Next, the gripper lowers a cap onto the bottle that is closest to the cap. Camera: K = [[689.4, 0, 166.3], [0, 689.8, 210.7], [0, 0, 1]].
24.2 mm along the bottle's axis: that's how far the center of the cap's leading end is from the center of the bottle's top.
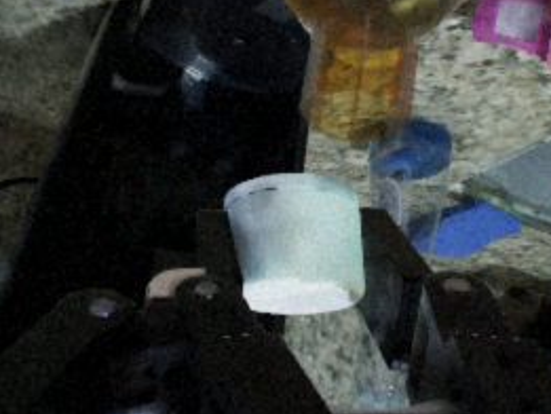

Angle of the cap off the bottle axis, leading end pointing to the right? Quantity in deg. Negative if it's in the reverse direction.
-10

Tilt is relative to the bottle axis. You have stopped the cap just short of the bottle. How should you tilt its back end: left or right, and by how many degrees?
Left, 10°

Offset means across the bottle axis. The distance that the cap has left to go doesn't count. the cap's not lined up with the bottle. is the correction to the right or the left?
to the right

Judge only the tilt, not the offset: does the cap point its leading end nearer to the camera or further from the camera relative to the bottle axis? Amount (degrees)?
further, 1°

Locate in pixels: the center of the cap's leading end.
(290, 199)

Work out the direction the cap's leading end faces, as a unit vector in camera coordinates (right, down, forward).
[0.05, -0.92, 0.38]

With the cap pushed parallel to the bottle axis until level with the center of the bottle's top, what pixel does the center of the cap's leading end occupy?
(305, 112)
